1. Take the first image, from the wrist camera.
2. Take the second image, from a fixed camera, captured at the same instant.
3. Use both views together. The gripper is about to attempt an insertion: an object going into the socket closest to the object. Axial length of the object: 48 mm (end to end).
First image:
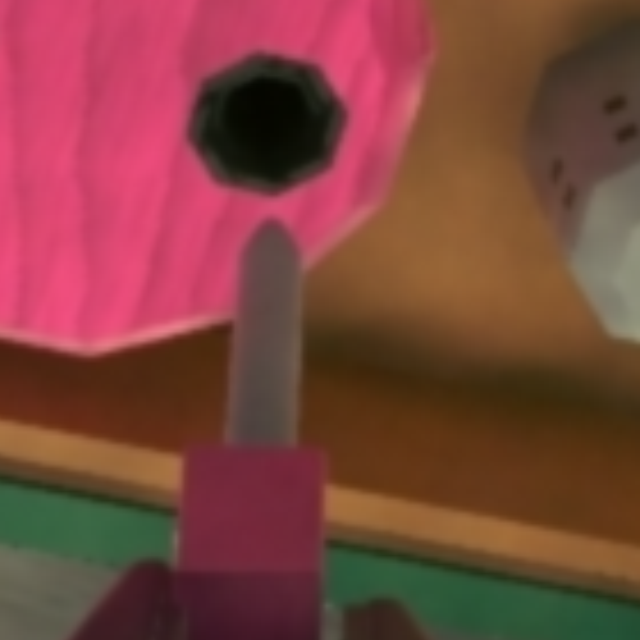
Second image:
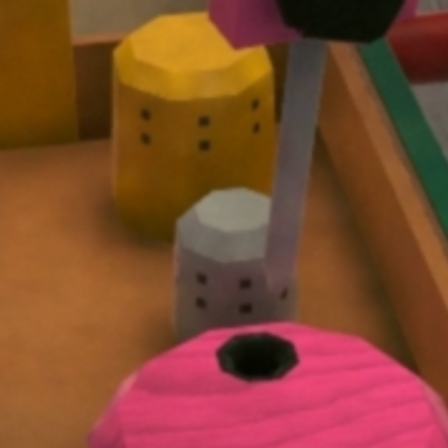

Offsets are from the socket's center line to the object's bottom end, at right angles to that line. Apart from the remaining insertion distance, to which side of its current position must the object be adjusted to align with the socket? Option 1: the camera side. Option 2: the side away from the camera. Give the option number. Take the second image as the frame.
1
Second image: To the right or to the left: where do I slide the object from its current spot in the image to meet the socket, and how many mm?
To the left, 2.2 mm
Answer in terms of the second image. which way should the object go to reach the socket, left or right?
left
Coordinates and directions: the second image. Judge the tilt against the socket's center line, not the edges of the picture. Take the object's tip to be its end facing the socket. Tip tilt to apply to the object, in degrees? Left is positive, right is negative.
-5°
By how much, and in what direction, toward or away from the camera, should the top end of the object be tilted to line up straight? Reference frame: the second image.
3° away from the camera
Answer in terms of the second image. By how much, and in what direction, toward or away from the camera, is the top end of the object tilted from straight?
3° toward the camera
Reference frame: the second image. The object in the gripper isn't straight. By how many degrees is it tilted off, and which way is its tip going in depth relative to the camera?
3°, tip away from the camera
